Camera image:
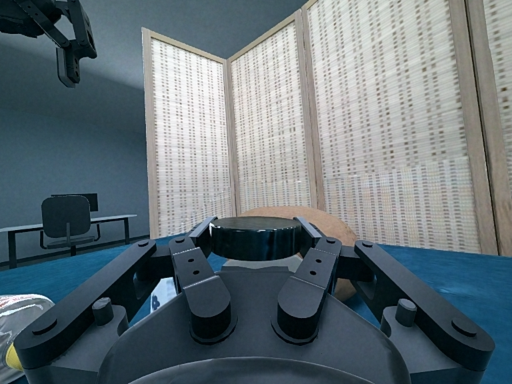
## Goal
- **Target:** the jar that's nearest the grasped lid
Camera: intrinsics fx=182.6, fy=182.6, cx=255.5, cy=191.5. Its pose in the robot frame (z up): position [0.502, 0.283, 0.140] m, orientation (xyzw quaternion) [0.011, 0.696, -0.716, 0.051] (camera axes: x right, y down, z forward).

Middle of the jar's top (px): (262,262)
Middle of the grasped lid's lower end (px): (255,245)
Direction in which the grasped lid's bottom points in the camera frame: [-0.01, 1.00, -0.01]
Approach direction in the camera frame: [0.09, 1.00, -0.03]
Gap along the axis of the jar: 11.8 mm
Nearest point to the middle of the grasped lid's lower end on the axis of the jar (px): (260,245)
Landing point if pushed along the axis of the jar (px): (256,261)

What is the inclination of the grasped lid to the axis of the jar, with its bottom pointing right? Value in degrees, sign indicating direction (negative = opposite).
-5

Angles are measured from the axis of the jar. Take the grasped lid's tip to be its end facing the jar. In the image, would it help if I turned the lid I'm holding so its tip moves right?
Yes

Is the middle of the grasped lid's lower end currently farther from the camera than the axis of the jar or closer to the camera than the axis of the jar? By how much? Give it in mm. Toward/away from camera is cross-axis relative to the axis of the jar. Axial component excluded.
Farther, 3.0 mm

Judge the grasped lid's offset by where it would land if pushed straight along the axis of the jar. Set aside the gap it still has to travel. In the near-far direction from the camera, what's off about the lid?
It's too far from the camera.

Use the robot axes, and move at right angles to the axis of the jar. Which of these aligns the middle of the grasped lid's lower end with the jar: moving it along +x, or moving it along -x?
-x

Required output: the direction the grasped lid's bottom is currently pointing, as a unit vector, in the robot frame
[0.09, -0.01, -1.00]

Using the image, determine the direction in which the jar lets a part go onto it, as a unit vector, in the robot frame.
[0.00, 0.00, -1.00]

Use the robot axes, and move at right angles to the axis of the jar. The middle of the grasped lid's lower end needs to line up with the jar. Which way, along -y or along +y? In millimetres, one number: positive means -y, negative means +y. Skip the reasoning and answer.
-2.7

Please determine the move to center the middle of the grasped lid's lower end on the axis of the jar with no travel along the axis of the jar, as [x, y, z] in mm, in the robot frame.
[-4.0, 2.7, 0.0]

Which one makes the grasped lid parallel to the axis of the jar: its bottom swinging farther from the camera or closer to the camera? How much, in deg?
Closer, 1 deg
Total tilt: 5 deg
